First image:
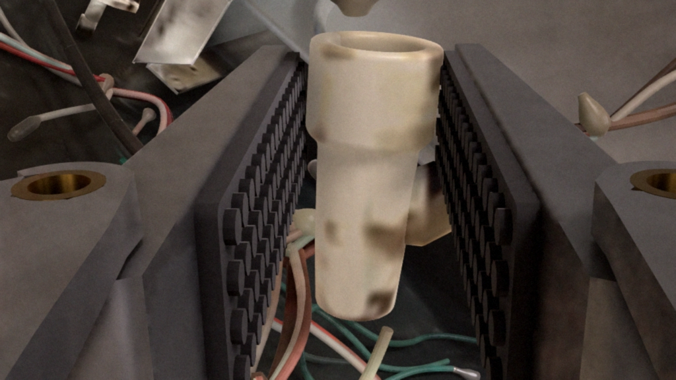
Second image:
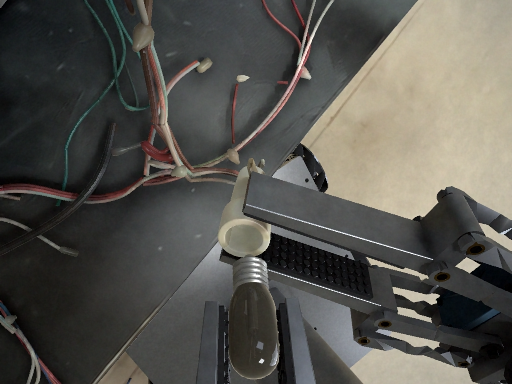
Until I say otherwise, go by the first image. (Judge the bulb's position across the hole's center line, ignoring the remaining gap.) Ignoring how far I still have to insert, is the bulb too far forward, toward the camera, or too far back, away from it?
It's too far forward.
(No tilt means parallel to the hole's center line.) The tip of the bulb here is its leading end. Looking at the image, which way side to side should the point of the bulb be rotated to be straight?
Left
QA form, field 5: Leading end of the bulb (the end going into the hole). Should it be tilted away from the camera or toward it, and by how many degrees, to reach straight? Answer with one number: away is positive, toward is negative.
-9.3°
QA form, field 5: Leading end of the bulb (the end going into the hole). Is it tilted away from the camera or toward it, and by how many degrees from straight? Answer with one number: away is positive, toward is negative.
9.3°
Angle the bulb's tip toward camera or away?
toward
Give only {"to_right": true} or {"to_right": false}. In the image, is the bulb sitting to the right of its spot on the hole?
{"to_right": false}
